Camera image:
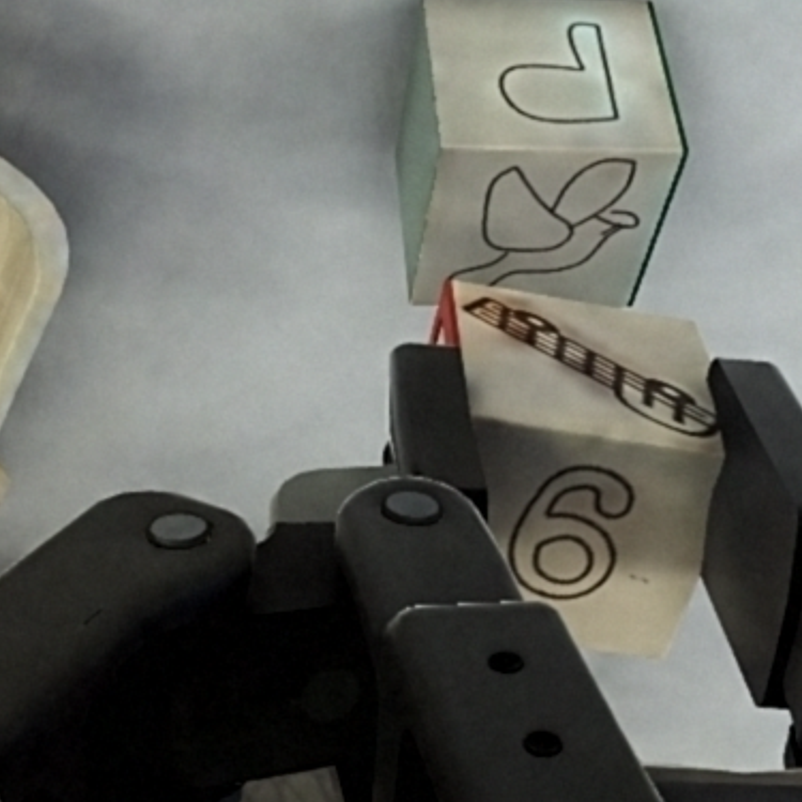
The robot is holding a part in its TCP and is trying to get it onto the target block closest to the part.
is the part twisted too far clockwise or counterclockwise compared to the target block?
clockwise
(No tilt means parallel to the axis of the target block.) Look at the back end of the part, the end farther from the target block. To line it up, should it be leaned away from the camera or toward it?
Away
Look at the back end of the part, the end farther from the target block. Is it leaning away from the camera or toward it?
Toward it
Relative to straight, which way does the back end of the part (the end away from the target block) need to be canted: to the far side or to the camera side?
Far side
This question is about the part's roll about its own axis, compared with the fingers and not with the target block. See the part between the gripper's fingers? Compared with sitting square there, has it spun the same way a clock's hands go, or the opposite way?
It has spun the same way as a clock's hands, by 7°.
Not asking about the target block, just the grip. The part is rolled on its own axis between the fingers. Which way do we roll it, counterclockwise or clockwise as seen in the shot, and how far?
Counterclockwise, 7°
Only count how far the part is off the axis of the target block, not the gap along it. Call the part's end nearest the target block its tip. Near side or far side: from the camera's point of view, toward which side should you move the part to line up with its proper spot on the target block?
Near side
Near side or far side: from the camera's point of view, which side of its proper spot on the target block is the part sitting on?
Far side
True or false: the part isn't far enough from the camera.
False
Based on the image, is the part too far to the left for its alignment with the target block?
Yes
